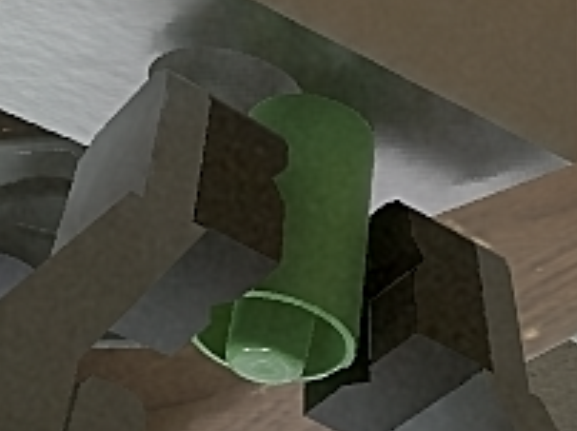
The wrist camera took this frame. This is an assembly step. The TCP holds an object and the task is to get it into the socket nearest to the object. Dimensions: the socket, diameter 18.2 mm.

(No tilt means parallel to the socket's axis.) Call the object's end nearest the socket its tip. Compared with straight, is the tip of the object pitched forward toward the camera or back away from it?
The tip is pitched back away from the camera.

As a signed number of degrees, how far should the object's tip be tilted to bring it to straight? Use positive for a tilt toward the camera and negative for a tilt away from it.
+10°

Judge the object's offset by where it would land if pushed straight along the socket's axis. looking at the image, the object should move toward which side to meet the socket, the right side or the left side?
the left side

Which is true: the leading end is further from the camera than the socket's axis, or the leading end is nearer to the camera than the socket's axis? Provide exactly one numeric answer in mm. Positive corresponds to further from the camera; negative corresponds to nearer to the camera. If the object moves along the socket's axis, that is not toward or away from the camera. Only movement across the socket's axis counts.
+2.2

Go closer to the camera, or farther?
Closer.

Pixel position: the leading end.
[309, 135]

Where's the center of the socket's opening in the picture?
[225, 88]

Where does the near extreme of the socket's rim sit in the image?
[230, 49]

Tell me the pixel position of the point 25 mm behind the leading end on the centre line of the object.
[267, 346]

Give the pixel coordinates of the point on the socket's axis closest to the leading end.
[220, 109]

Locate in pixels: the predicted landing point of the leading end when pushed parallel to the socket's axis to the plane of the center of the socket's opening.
[313, 114]

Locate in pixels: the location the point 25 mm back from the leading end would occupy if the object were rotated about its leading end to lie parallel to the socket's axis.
[271, 365]
